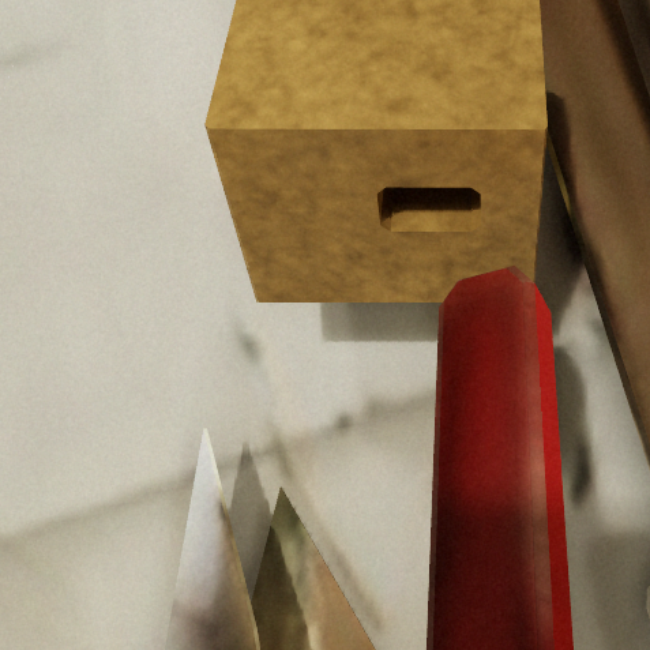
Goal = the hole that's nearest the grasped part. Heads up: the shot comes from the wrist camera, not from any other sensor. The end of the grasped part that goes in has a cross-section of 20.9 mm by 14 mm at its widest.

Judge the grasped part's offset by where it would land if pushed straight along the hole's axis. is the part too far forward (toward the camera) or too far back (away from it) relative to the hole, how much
too far back, 6 mm
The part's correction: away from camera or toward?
Toward the camera.
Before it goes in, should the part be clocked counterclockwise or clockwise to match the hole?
clockwise
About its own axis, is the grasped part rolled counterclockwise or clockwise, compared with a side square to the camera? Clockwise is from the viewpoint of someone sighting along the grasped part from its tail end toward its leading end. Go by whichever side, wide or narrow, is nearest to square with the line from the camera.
counterclockwise
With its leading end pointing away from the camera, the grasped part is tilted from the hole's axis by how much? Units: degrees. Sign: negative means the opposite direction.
+5.3
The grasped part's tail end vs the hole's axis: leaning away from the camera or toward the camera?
toward
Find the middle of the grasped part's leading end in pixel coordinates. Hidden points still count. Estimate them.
(495, 287)
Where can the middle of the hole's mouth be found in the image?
(429, 210)
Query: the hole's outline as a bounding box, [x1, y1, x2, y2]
[376, 187, 480, 231]
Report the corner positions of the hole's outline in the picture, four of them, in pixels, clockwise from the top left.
(376, 187), (480, 187), (480, 231), (381, 231)
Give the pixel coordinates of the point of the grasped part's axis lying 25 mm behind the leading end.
(495, 388)
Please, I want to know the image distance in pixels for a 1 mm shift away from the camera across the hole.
3.0
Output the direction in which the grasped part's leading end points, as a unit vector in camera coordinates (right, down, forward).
[0.00, -0.69, 0.72]
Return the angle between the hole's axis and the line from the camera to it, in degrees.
50.7°
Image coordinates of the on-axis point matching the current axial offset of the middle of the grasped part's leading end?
(427, 271)
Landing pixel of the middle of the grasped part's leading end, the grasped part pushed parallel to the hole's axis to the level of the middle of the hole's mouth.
(494, 226)
